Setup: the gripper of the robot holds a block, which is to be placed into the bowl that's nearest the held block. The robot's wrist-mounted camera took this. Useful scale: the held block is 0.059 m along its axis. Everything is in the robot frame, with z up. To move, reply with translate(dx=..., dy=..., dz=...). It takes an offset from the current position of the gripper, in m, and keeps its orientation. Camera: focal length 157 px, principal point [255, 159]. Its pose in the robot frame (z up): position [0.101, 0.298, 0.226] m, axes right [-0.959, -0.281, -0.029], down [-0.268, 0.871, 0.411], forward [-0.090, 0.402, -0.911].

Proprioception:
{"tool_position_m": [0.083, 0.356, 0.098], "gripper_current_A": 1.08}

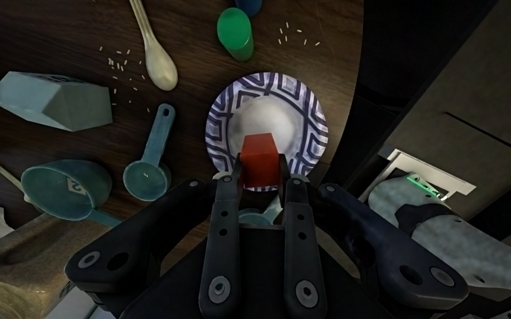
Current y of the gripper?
0.356 m

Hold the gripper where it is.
translate(dx=0.000, dy=0.000, dz=0.000)
